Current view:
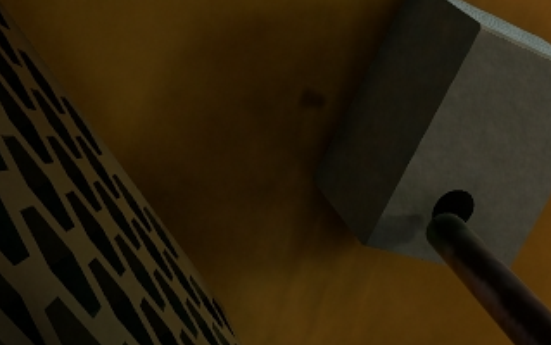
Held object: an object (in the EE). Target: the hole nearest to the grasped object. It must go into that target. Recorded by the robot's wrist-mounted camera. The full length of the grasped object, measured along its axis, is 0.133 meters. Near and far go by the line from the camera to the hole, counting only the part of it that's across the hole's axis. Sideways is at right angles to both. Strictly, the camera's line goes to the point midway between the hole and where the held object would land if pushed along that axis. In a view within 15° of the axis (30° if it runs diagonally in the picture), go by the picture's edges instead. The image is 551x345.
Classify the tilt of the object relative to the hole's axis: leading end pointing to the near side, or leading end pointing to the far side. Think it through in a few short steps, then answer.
If it were straight, the object would be seen about 42° from end-on
It's seen about 28° from end-on
Its back end leans 42 - 28 = 14° to the near side, so its leading end points to the far side
Final answer: Far side
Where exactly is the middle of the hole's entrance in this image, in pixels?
(453, 210)
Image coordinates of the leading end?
(442, 228)
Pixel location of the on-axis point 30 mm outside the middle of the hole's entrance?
(520, 280)
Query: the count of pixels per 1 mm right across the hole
4.4
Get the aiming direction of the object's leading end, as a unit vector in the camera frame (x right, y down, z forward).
[-0.39, -0.26, 0.88]
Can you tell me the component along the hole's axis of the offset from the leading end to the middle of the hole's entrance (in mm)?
3.8 mm
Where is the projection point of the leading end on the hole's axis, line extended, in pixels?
(461, 218)
